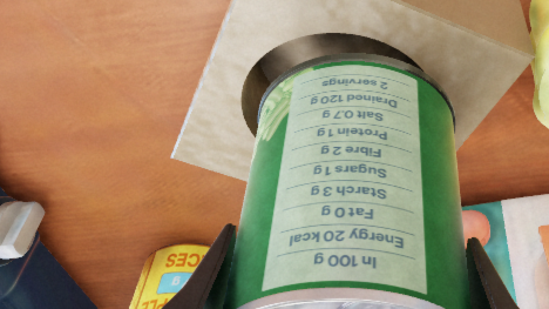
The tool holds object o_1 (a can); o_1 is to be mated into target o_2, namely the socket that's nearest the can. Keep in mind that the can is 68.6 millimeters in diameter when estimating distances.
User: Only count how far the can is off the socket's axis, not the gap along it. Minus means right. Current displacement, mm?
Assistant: -6.5 mm

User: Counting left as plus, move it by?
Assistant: 6.5 mm

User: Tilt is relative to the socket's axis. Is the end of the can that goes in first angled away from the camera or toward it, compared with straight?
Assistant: toward
